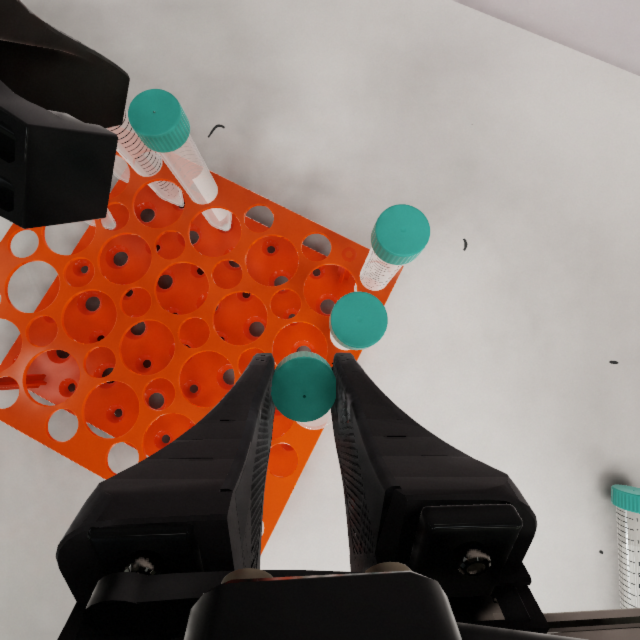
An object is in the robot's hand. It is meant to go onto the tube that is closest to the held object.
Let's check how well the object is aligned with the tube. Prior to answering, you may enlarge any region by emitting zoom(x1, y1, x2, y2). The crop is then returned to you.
zoom(240, 310, 400, 470)
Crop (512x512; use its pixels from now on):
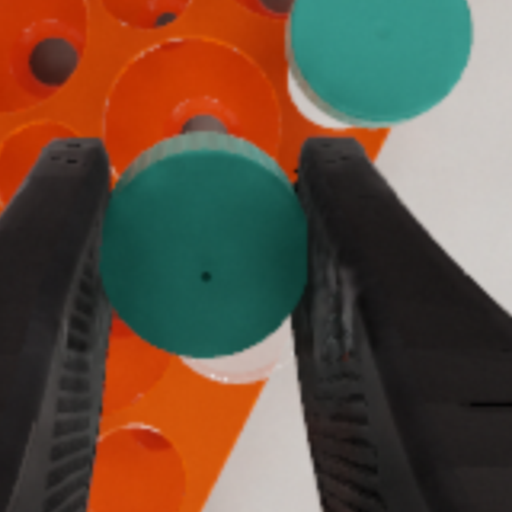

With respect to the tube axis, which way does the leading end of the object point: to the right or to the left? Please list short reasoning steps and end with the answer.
Leading end at [203, 230]
10 mm back along its center line: [205, 254]
If it were straight, that would be at [199, 234]
The difference has a component of 6.3 px to the right
At about 10.19 px/mm, that's 6.3 / 10.19 = 0.6 mm
Its back end leans asin(0.6 / 10) = 3° that way, so its leading end points to the left
Final answer: Left

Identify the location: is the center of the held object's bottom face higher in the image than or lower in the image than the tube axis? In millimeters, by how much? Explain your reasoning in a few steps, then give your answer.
Leading end at [203, 230], tube at [236, 305]
Gap along the axis ≈ 4.8 mm
Pushed straight on, it lands at [205, 229]
Its miss has a component of 76.6 px toward the top of the picture
Scale that way ≈ 9.2 px/mm
Offset = 76.6 / 9.2 = 8.3 mm
Final answer: 8.3 mm higher

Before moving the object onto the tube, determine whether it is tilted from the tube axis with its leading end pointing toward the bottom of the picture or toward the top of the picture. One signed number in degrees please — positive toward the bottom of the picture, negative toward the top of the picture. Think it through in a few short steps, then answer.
Leading end at [203, 230]
10 mm back along its center line: [205, 254]
If it were straight, that would be at [199, 234]
The difference has a component of 20.6 px toward the bottom of the picture
At about 10.35 px/mm, that's 20.6 / 10.35 = 2.0 mm
Its back end leans asin(2.0 / 10) = 12° that way, so its leading end points toward the top of the picture
Final answer: -12

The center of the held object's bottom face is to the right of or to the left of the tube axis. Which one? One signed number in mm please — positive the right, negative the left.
-3.5

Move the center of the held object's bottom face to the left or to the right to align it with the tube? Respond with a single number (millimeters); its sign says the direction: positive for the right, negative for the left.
3.5

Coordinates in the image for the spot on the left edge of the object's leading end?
[102, 232]

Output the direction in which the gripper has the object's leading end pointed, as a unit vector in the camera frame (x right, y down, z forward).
[-0.07, -0.06, 1.00]

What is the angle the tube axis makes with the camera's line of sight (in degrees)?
6
